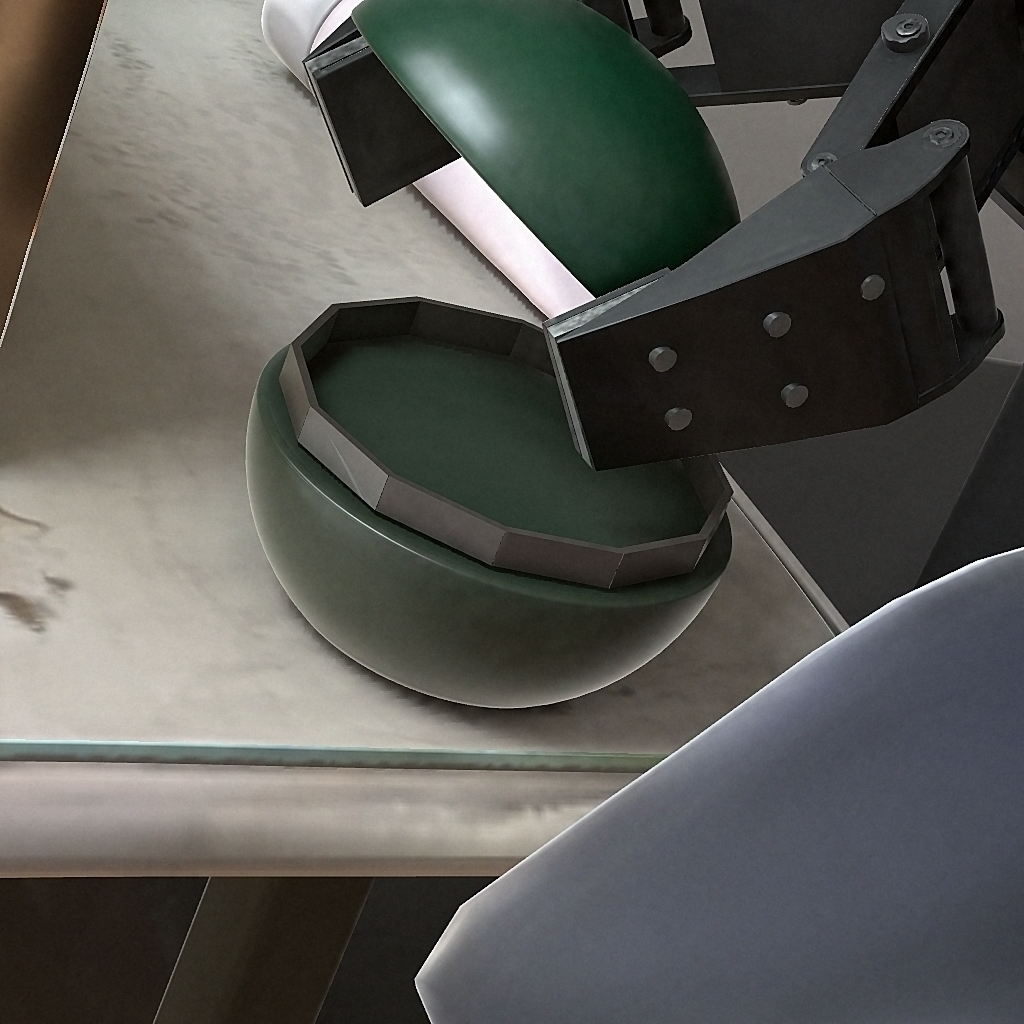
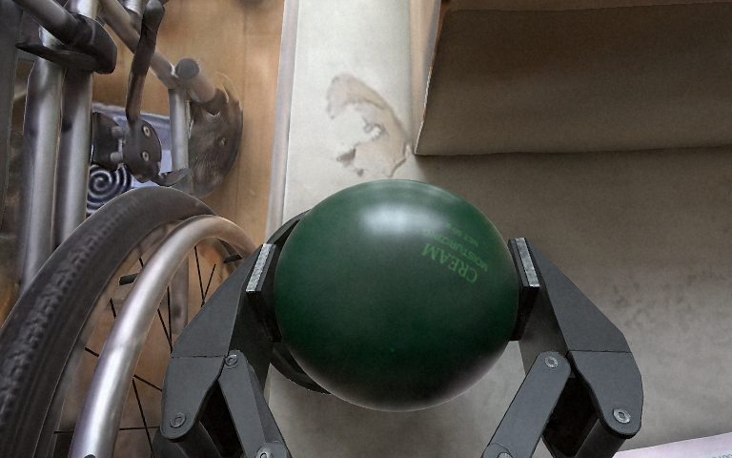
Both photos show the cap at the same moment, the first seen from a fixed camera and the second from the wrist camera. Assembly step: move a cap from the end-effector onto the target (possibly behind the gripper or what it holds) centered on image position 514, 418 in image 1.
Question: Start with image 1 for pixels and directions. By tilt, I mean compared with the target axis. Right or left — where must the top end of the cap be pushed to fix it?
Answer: It must be pushed to the left.

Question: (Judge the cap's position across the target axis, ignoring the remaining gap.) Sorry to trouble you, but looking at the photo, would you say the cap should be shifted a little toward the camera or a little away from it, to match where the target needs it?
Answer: toward

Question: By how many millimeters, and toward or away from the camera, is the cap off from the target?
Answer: 18 mm away from the camera.

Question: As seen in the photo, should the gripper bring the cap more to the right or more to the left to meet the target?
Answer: It should bring it more to the right.

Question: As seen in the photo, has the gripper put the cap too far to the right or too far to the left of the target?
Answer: It has put it too far to the left.

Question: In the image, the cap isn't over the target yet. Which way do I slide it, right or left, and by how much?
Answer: Right, 11 mm

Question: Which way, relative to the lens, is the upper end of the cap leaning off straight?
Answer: Away from the lens

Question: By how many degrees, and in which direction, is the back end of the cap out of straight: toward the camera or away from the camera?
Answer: 18°, away from the camera

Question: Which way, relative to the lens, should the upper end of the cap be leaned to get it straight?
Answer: Toward the lens
